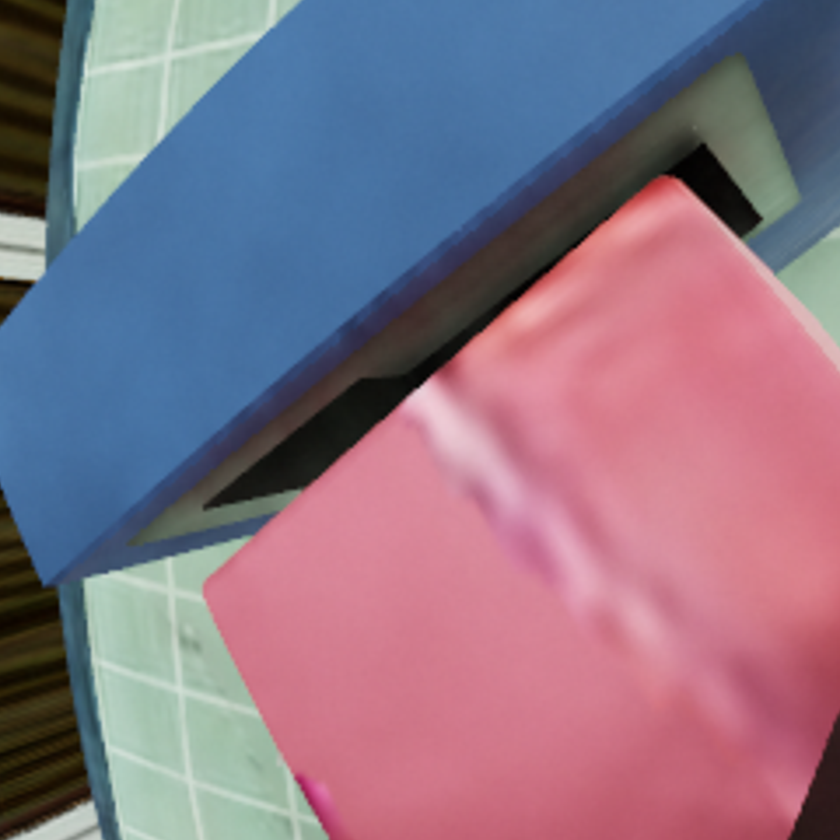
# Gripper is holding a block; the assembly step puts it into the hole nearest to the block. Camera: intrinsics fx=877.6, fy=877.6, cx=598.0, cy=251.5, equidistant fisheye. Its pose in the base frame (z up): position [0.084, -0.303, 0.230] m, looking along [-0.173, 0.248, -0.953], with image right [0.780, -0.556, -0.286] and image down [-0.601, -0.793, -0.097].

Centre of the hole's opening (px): (528, 343)
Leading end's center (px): (544, 427)
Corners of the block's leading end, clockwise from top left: (190, 584), (661, 161), (800, 301), (488, 553)
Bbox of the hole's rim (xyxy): [195, 120, 764, 512]
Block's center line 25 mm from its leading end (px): (651, 582)
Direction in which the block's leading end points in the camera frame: [-0.55, -0.72, 0.42]
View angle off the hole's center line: 78.1°
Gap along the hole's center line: 11.5 mm
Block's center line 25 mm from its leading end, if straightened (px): (650, 583)
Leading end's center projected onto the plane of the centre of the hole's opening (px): (498, 356)
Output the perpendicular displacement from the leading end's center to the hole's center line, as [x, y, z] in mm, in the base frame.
[3.0, 0.0, -5.1]
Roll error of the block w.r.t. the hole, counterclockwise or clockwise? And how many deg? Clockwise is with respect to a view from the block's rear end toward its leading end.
Counterclockwise, 0.4°
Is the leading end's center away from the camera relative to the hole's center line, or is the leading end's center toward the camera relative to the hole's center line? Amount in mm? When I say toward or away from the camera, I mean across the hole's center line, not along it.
Can't tell exactly from this view: probably between 11.0 mm toward and 1.0 mm toward. I'd look again from closer, or from another side.
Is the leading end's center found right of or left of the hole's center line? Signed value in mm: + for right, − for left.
-4.5
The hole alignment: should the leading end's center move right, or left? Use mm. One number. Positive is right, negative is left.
+4.5
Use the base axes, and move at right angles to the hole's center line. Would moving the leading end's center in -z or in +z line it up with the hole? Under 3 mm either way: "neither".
-z
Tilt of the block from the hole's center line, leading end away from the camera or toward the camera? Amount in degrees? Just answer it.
Away, 11.0°
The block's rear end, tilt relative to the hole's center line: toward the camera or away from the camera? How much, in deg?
Toward, 11.0°
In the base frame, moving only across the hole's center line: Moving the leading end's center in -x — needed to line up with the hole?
No
